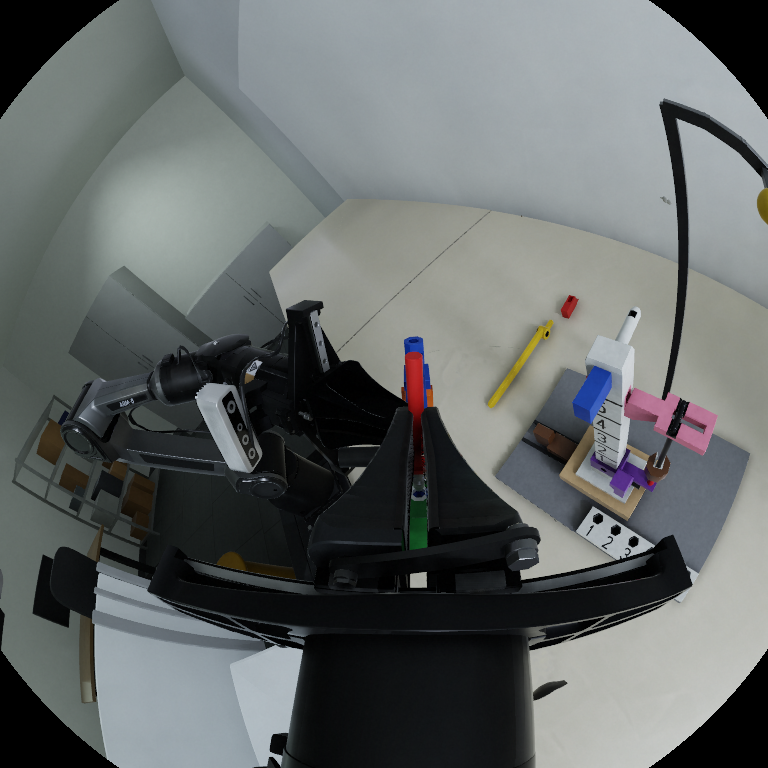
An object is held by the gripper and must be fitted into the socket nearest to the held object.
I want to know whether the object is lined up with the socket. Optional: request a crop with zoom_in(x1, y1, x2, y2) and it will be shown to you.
zoom_in(380, 420, 480, 520)
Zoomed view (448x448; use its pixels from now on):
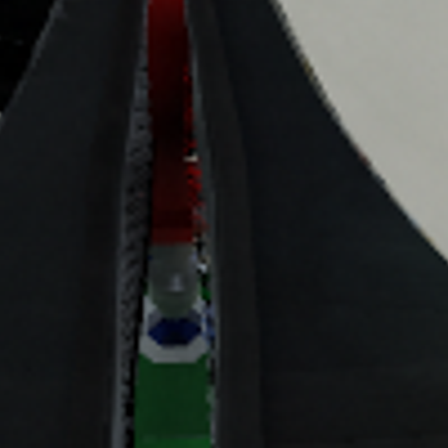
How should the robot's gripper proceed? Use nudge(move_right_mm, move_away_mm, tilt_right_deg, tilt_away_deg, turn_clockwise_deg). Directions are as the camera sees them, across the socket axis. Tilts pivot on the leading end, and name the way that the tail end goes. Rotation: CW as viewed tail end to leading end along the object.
nudge(-0.2, 1.6, -1, 0, 0)
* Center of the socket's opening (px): (174, 325)
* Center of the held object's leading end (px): (174, 310)
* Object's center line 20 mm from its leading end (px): (171, 196)
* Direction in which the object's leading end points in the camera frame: [0.09, 0.82, 0.56]
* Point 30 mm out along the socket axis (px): (164, 156)
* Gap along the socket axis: 5 mm
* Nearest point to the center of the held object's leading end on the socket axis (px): (172, 299)
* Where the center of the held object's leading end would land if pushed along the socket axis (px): (176, 335)
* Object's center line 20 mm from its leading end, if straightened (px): (168, 198)
